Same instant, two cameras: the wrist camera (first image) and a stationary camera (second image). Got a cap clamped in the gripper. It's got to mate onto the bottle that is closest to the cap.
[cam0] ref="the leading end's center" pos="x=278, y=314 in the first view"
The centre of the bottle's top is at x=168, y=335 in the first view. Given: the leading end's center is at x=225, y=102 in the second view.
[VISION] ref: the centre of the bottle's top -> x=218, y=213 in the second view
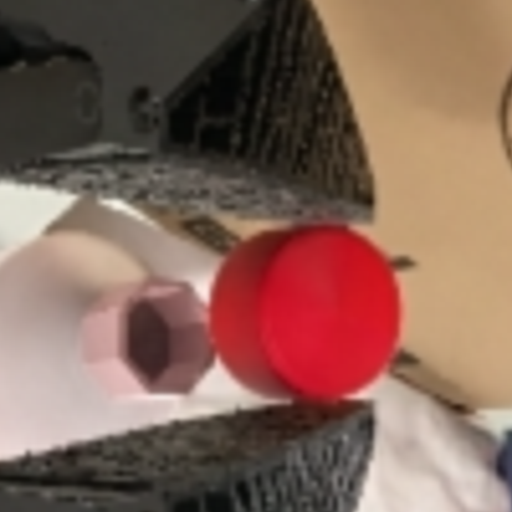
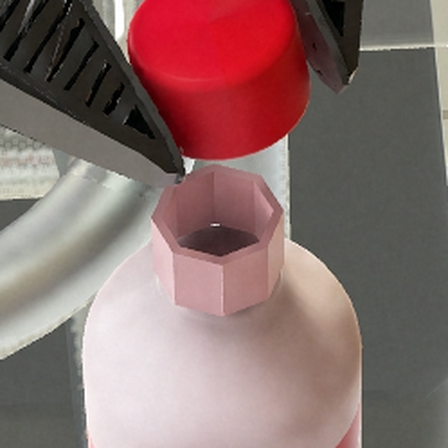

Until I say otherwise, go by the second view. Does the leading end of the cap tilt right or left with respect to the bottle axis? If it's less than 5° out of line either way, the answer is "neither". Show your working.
Leading end at x=225, y=102
10 mm back along its center line: x=215, y=51
If it were straight, that would be at x=224, y=53
The difference has a component of 8.6 px left
At about 7.36 px/mm, that's 8.6 / 7.36 = 1.2 mm
Its tail end leans asin(1.2 / 10) = 7° that way, so its leading end points right
So: right

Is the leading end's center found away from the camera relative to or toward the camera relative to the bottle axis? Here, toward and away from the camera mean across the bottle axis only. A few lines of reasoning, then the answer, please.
The second view: leading end at x=225, y=102, bottle at x=218, y=213
The first view: leading end at x=278, y=314, bottle at x=168, y=335
Let g be the gap along the axis, d the offset away from the second view's camera, and s the offset to the right in the second view
s ≈ 1.6 mm
In the second view it looks 15.2 mm out along the axis: 0.64 g + 0.77 d = 15.2
In the first view it looks 15.8 mm out along the axis: 0.53 g - 0.68 d + 0.51 s = 15.8
Solving: g = 25.9 mm, d = -1.8 mm
So: toward

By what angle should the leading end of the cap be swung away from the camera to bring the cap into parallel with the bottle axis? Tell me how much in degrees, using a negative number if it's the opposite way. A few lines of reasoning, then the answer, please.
Leading end at x=225, y=102
10 mm back along its center line: x=215, y=51
If it were straight, that would be at x=224, y=53
The difference has a component of 2.8 px away from the camera
At about 5.47 px/mm, that's 2.8 / 5.47 = 0.5 mm
Its tail end leans asin(0.5 / 10) = 3° that way, so its leading end points toward the camera
So: +3

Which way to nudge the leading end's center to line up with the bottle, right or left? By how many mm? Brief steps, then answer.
Leading end at x=225, y=102, bottle at x=218, y=213
Gap along the axis ≈ 26.0 mm
Pushed straight on, it lands at x=230, y=223
Its miss has a component of 11.2 px right
Scale that way ≈ 7.02 px/mm
Offset = 11.2 / 7.02 = 1.6 mm
So: left, 1.6 mm

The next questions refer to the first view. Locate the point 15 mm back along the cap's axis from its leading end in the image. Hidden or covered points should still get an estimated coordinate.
x=334, y=312

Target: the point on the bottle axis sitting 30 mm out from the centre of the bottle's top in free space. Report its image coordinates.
x=280, y=315

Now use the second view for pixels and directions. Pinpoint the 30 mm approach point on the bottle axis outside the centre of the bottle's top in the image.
x=213, y=73

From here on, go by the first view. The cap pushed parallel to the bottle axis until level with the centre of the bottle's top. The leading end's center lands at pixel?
x=181, y=332

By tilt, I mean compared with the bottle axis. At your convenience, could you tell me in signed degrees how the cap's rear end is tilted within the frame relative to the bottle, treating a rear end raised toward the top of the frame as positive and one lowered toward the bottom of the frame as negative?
-4°
